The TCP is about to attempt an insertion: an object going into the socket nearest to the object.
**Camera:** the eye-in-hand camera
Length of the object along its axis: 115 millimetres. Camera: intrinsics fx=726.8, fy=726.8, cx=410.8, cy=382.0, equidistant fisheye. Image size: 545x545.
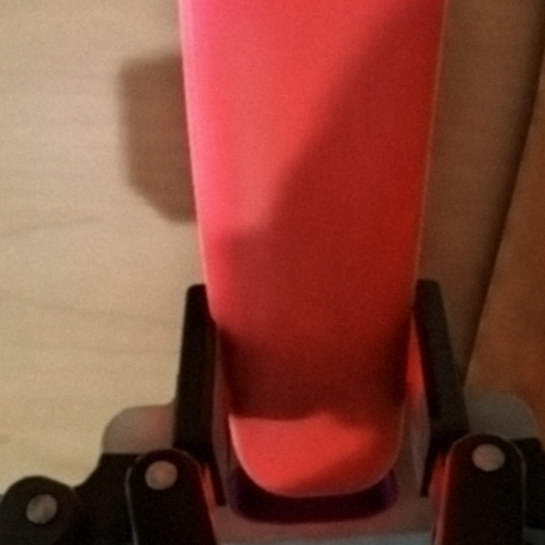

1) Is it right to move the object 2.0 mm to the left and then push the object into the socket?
Not yet. Swing the object's rear end 4° toward the viewer, pivoting on its leading end. Then make that move, and slide it straight in.
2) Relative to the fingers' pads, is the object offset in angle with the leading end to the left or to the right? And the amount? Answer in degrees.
Right, 1°
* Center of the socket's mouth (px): [312, 487]
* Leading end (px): [321, 480]
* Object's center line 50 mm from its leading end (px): [316, 291]
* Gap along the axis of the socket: 2.4 mm
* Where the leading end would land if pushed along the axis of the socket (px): [321, 487]
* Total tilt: 5°
